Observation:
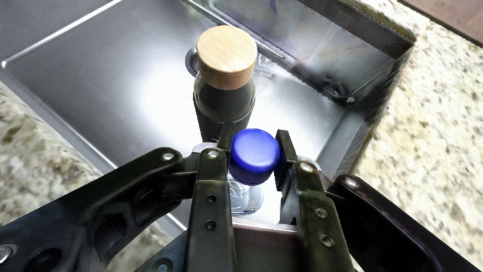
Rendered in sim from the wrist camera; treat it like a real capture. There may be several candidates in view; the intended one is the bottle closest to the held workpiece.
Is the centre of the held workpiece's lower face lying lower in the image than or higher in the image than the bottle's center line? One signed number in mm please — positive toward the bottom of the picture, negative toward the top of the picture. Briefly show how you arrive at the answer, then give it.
Bottom at (250, 163), bottle at (241, 176)
Gap along the axis ≈ 38.4 mm
Pushed straight on, it lands at (243, 173)
Its miss has a component of 2.8 px toward the top of the picture
Scale that way ≈ 1.17 px/mm
Offset = 2.8 / 1.17 = 2.4 mm
So: -2.4

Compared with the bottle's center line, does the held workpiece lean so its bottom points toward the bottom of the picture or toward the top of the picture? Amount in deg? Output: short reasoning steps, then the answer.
Bottom at (250, 163)
20 mm back along its center line: (255, 148)
If it were straight, that would be at (255, 155)
The difference has a component of 6.9 px toward the top of the picture
At about 1.66 px/mm, that's 6.9 / 1.66 = 4.2 mm
Its top leans asin(4.2 / 20) = 12° that way, so its bottom points toward the bottom of the picture
So: 12° down
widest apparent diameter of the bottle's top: 30 px
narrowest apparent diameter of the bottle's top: 29 px
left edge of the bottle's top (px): (226, 176)
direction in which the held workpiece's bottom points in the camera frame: [-0.11, 0.55, 0.83]
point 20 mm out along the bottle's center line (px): (244, 172)
